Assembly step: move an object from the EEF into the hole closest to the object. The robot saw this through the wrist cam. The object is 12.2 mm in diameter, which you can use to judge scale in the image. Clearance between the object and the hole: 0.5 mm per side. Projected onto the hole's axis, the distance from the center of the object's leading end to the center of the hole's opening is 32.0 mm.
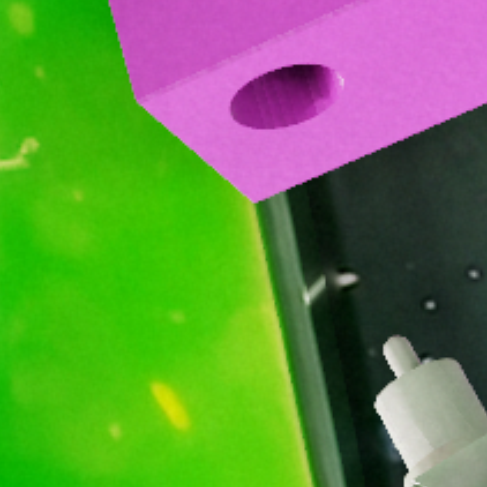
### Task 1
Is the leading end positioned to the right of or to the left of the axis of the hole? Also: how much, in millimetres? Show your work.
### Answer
Leading end at [391, 338], hole at [286, 97]
Gap along the axis ≈ 32.0 mm
Pushed straight in, it lands at [312, 84]
Its miss has a component of 28.1 px right
Scale that way ≈ 8.92 px/mm
Offset = 28.1 / 8.92 = 3.2 mm
Final answer: right, 3.2 mm

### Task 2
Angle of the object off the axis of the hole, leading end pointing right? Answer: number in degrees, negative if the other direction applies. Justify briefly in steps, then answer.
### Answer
Leading end at [391, 338]
10 mm back along its center line: [433, 416]
If it were straight, that would be at [417, 423]
The difference has a component of 17.3 px right
At about 9.61 px/mm, that's 17.3 / 9.61 = 1.8 mm
Its rear end leans asin(1.8 / 10) = 10° that way, so its leading end points left
Final answer: -10

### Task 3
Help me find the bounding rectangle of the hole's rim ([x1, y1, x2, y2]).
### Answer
[229, 63, 342, 129]

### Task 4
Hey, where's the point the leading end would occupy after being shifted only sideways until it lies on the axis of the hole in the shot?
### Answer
[363, 350]
